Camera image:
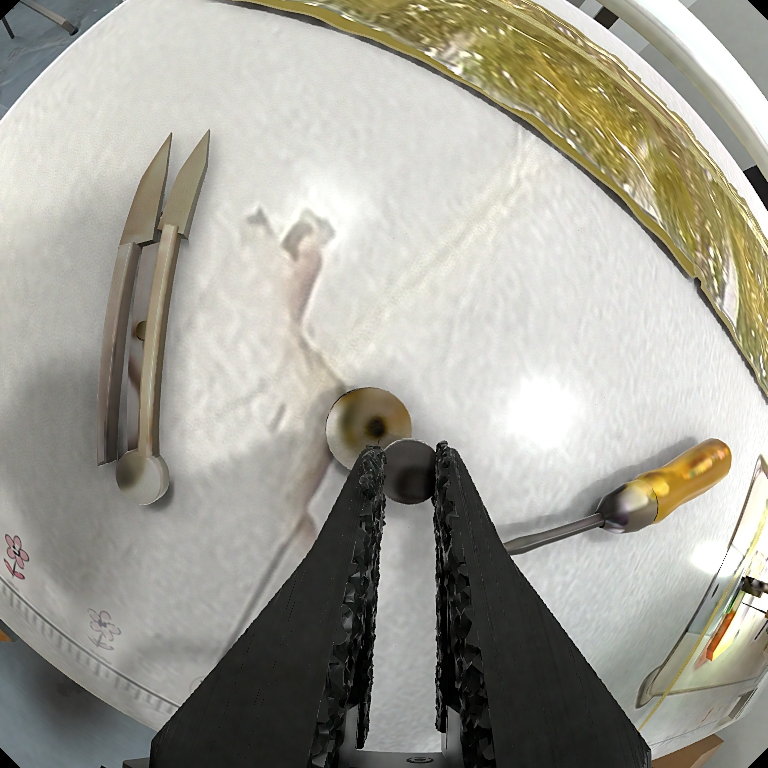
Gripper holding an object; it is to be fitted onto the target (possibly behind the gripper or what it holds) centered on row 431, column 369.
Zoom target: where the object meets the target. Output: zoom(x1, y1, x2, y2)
zoom(300, 350, 530, 580)
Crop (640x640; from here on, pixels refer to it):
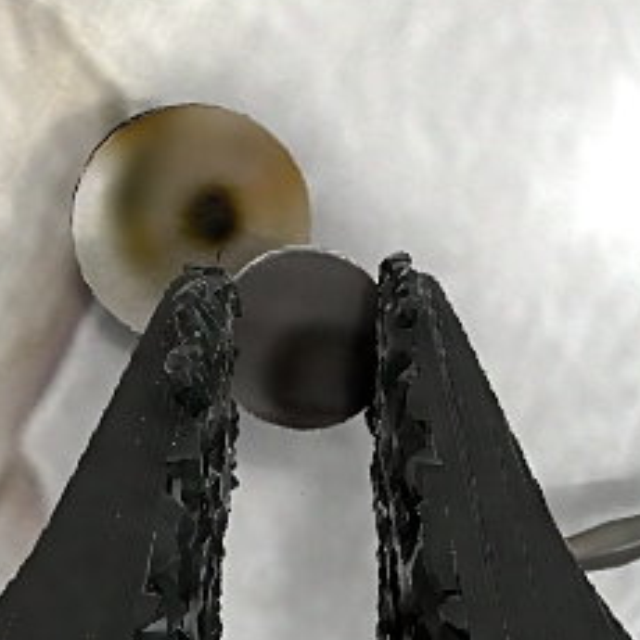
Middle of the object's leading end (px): [304, 333]
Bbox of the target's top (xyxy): [73, 103, 312, 343]

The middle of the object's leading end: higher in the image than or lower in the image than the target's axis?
Lower

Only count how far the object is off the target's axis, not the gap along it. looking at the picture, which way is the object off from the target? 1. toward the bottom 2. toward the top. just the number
1
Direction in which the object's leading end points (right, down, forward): [0.07, 0.04, 1.00]
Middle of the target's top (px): [194, 225]
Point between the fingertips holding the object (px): [304, 303]

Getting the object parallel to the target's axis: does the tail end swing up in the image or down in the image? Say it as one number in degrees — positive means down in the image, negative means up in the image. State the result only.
1

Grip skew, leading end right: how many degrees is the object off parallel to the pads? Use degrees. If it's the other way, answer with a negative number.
0
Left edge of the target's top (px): [71, 226]
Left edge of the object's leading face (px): [213, 333]
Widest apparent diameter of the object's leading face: 179 px
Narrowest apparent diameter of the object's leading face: 173 px

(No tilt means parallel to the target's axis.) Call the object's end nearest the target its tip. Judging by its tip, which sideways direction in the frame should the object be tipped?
Left

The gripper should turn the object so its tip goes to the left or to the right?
So the tip goes to the left.
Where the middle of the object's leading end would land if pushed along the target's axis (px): [291, 322]
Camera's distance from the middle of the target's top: 9.8 cm

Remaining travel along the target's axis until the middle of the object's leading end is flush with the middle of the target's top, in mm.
Unclear when looking along the axis: probably 4 to 15 mm. A look from the side would help.
